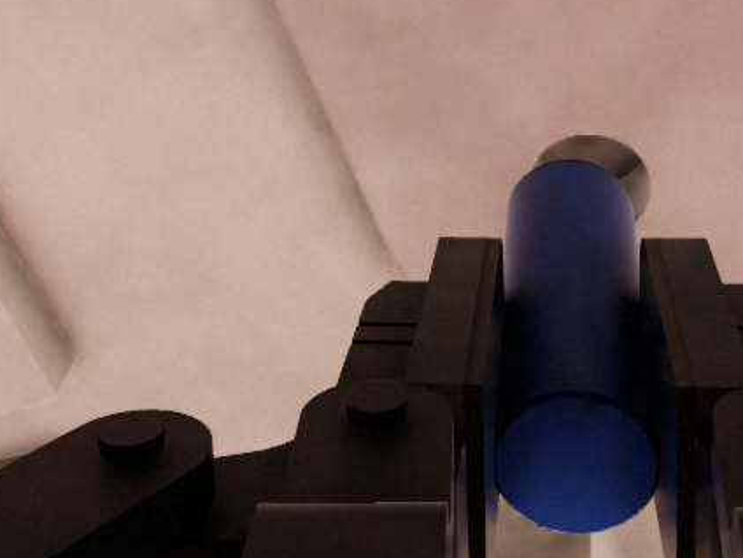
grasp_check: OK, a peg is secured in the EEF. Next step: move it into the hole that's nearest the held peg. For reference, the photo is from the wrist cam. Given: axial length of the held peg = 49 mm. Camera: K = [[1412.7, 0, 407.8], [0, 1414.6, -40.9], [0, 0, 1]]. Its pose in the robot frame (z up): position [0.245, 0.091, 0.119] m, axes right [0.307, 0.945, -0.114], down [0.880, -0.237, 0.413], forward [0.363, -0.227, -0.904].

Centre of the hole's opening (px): [589, 187]
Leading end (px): [569, 214]
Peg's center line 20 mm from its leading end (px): [571, 299]
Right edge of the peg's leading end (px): [633, 216]
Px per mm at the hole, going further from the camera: 6.0
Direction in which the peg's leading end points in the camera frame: [0.10, -0.31, 0.95]
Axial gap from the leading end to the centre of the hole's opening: 1.80 cm
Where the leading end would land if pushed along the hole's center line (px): [571, 139]

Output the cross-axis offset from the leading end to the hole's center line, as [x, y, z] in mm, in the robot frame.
[8.2, 0.3, 0.0]

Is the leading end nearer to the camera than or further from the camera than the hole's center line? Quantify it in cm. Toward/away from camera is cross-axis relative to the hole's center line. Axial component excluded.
Nearer, 0.78 cm

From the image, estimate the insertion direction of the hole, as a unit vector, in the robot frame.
[0.00, 0.00, -1.00]

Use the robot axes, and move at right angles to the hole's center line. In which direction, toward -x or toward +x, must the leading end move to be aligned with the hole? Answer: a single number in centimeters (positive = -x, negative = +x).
-0.82

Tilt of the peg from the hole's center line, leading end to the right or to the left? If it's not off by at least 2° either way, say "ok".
ok

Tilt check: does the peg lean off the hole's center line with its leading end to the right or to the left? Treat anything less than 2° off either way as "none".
none

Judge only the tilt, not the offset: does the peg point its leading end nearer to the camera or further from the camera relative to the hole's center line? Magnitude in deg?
Further, 7°
